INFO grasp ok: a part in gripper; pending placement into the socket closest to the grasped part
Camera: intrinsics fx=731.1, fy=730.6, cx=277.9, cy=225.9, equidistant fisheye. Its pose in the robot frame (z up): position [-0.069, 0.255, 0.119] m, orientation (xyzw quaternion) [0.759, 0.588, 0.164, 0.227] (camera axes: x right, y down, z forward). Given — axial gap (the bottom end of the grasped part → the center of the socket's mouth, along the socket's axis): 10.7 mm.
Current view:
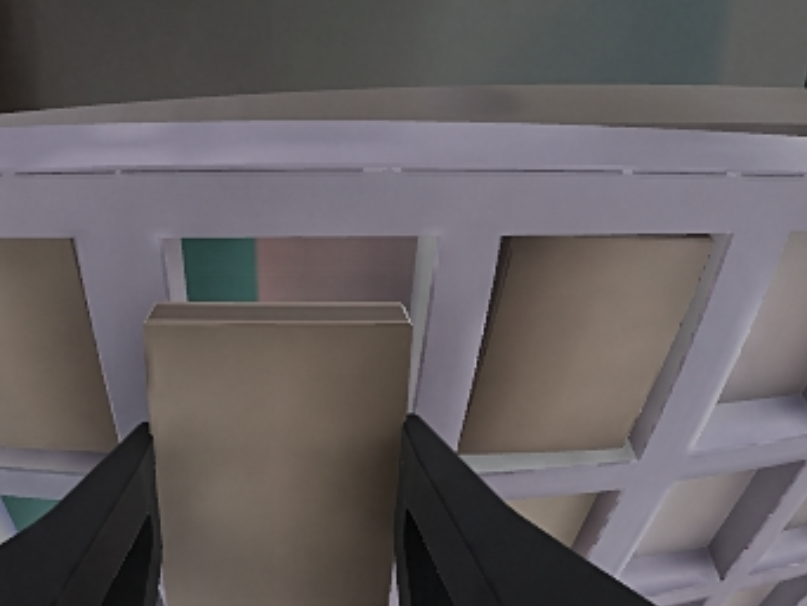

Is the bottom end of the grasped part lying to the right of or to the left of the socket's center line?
left
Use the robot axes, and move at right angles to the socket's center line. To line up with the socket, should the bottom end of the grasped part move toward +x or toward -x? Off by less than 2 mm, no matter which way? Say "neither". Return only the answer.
-x
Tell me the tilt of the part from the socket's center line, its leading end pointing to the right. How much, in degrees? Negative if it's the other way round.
0
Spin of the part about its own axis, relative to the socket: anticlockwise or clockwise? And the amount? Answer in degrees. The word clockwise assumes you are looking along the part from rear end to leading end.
1° clockwise
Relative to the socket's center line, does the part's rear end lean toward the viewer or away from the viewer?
toward
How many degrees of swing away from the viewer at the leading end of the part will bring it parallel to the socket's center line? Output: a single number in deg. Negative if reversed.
-20
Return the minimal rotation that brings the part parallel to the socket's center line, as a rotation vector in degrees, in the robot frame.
[5, 20, 0]
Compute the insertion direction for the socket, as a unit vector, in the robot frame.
[0.00, 0.00, -1.00]
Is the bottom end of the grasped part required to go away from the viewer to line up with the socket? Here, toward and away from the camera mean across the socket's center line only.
no
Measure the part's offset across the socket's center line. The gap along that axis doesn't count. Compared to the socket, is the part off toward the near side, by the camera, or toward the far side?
Toward the far side, 7.0 mm.
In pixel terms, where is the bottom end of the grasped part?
(278, 453)
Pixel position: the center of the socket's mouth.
(299, 378)
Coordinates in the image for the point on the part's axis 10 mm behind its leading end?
(277, 486)
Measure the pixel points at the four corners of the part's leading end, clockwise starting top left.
(154, 300), (402, 301), (382, 575), (173, 573)
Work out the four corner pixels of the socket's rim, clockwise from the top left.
(160, 236), (439, 235), (402, 479), (194, 479)
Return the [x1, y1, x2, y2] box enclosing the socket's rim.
[160, 235, 439, 479]
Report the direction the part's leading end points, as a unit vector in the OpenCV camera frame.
[0.01, -0.21, 0.98]
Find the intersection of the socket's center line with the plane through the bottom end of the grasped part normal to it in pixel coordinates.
(299, 425)
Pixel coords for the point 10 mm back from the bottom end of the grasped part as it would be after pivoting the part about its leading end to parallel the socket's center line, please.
(277, 503)
